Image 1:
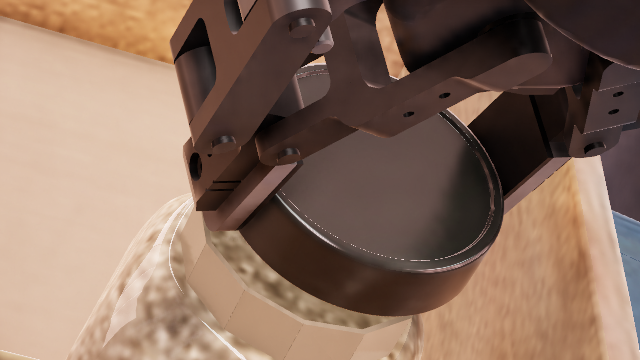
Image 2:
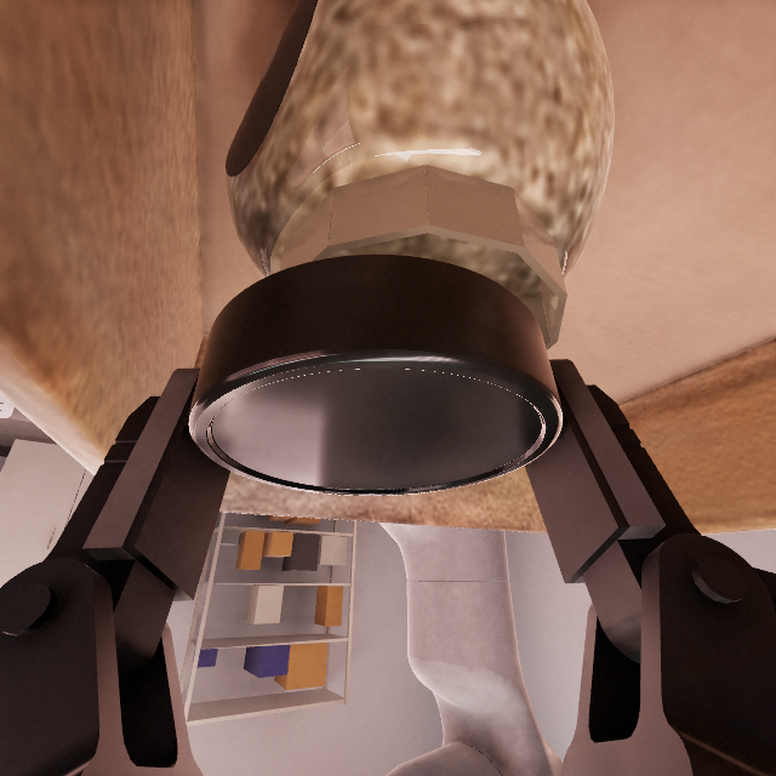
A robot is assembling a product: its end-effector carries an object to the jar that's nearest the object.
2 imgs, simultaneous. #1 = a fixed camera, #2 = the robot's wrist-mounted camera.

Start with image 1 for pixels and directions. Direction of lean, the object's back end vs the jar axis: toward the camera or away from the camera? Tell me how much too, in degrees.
toward, 4°
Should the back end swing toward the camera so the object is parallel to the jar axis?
no
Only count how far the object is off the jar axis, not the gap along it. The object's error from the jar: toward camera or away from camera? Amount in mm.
Away from camera, 7.7 mm.
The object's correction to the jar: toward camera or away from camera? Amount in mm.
Toward camera, 7.7 mm.
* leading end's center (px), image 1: (350, 208)
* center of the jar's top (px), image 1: (315, 239)
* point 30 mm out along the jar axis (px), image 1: (364, 148)
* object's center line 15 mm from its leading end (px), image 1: (374, 166)
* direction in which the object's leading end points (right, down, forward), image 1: [-0.36, 0.66, 0.65]
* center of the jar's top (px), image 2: (416, 341)
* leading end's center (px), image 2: (377, 377)
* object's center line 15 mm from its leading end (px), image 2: (378, 444)
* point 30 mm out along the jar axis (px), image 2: (419, 485)
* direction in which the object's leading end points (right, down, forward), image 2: [-0.02, -0.87, 0.49]
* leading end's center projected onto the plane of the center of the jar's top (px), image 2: (378, 348)
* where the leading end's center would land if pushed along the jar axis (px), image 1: (339, 229)
